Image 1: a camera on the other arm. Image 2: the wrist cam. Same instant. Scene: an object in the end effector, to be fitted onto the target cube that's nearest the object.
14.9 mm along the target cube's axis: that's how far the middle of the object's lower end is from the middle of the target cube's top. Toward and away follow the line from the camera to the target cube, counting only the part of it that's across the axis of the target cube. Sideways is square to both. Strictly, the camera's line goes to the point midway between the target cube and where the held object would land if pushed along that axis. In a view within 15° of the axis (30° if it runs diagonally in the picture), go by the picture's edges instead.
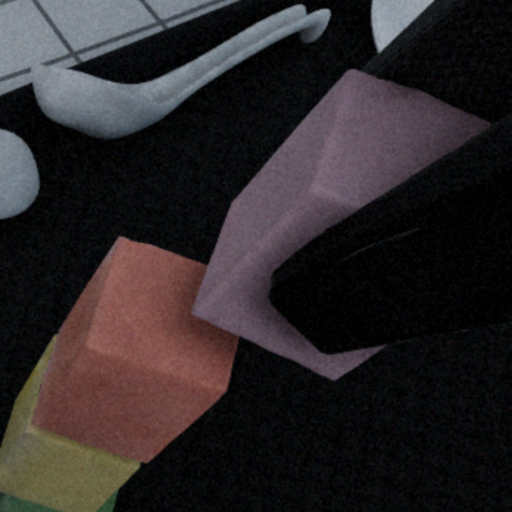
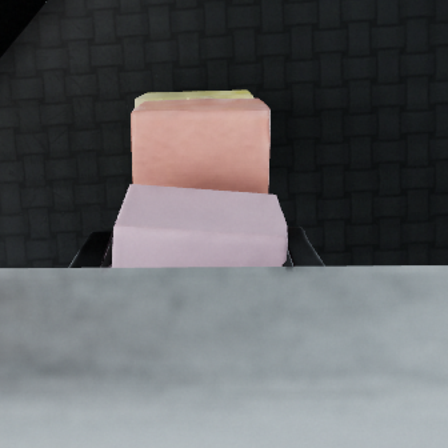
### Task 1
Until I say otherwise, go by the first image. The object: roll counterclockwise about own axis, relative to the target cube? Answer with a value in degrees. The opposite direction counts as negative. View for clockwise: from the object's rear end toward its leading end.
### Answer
-6
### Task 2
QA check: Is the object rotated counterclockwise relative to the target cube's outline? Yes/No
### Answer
No
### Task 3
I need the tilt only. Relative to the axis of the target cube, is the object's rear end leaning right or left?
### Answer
right
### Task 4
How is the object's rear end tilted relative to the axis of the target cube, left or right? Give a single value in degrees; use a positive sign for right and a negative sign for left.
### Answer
3
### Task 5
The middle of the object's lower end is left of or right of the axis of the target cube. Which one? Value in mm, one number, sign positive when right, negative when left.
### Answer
16
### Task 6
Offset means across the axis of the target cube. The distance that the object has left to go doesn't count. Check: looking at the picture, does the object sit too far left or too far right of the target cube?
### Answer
Too far right
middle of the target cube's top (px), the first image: [171, 309]
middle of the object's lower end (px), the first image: [280, 290]
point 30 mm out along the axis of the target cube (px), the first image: [252, 209]
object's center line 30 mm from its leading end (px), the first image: [403, 177]
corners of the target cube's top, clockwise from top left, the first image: [117, 232], [255, 275], [229, 391], [84, 344]
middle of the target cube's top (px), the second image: [200, 178]
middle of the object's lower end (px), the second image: [197, 258]
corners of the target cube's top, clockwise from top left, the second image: [129, 110], [270, 107], [271, 245], [134, 247]
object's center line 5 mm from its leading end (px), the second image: [197, 265]
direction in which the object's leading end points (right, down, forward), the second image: [0.06, -0.25, 0.97]
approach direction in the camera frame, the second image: [0.07, -0.19, 0.98]
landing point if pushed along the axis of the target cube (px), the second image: [198, 242]
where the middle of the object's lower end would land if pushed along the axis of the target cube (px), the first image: [238, 333]
